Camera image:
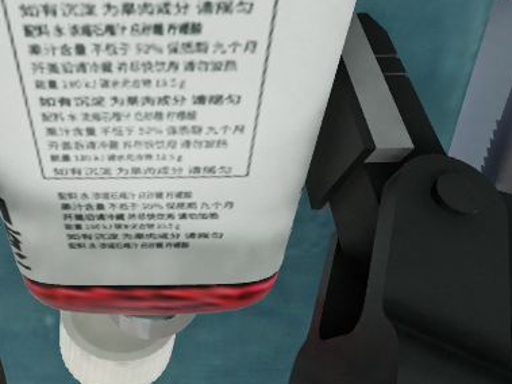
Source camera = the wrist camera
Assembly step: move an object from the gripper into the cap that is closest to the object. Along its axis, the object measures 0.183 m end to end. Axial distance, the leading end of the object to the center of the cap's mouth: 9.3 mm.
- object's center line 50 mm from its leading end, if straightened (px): (173, 156)
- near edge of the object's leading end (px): (147, 339)
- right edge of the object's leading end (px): (201, 293)
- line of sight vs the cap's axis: 42°

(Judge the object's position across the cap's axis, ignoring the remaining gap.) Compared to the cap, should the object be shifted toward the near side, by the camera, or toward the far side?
Toward the near side, 0.9 mm.

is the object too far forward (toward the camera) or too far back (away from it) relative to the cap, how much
too far back, 0.9 mm
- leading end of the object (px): (152, 289)

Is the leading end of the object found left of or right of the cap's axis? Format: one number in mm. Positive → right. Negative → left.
9.7

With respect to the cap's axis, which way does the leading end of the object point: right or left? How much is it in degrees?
right, 7°

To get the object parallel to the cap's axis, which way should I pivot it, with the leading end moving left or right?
left
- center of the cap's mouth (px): (120, 307)

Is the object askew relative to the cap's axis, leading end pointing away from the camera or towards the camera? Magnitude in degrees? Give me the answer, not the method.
away, 13°

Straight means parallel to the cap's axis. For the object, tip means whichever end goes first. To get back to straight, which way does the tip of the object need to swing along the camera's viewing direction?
Toward the camera
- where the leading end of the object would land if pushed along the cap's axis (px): (148, 309)
